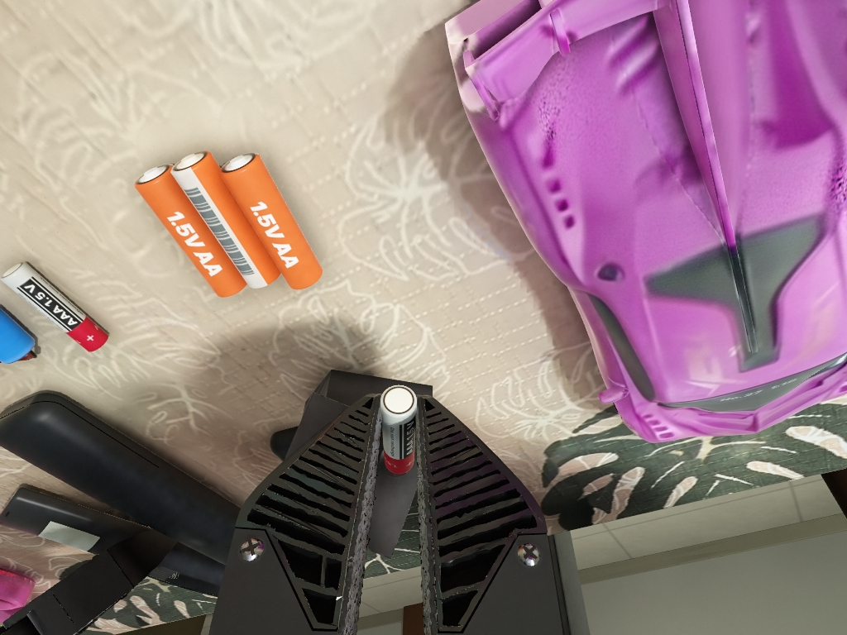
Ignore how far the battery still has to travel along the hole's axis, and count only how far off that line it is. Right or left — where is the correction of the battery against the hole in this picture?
Left
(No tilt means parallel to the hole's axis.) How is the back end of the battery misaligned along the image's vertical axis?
Tilted up
